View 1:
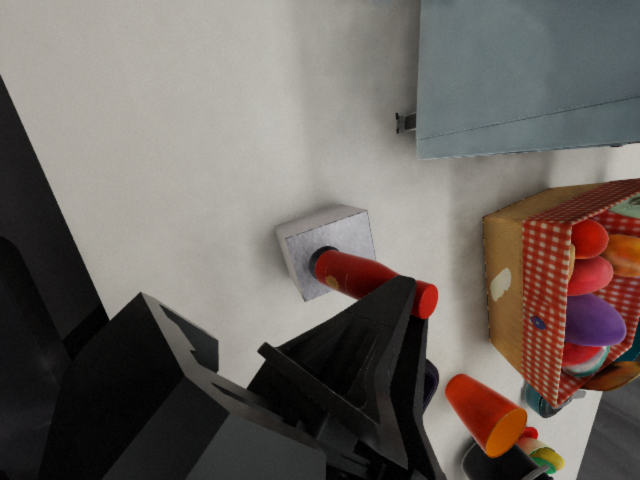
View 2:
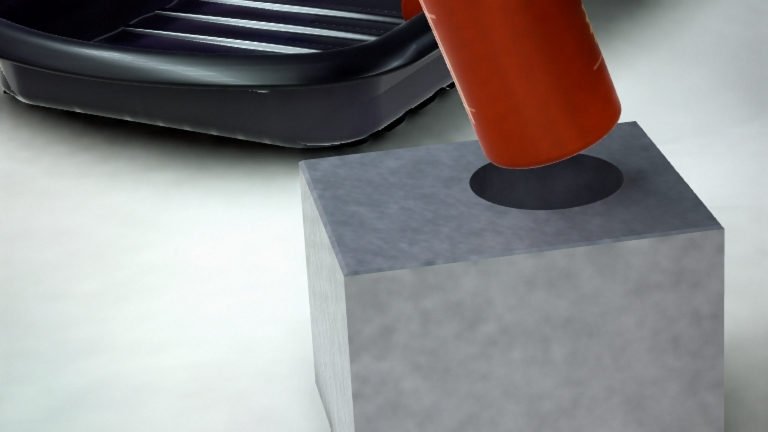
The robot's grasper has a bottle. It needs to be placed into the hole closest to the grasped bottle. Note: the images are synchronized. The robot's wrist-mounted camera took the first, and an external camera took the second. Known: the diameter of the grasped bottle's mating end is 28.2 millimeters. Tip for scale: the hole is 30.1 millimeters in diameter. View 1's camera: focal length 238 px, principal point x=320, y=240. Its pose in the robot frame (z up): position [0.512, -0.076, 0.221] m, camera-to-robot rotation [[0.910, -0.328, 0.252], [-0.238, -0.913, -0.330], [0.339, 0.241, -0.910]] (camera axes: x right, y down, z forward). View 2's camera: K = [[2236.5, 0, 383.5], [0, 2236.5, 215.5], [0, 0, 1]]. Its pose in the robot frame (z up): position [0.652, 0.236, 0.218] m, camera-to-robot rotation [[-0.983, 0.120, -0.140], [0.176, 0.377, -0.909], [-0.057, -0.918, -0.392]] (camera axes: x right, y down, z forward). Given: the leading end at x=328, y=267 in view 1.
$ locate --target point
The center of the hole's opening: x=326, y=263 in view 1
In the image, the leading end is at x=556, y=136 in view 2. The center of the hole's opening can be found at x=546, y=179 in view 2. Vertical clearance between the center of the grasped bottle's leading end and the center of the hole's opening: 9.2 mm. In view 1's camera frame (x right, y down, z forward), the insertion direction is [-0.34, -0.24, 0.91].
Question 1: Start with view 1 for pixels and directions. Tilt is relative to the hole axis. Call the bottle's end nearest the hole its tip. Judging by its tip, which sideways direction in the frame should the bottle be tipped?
Right

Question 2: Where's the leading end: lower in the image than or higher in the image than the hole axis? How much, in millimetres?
0.7 mm higher
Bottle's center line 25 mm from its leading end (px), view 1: x=351, y=275
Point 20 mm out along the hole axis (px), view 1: x=336, y=272
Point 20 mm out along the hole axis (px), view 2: x=543, y=83
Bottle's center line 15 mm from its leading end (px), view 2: x=529, y=69
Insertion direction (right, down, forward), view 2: [0.06, 0.92, 0.39]
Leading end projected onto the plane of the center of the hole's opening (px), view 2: x=557, y=181
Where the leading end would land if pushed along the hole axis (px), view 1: x=323, y=263

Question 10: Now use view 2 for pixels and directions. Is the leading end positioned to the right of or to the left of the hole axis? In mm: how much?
2.2 mm right
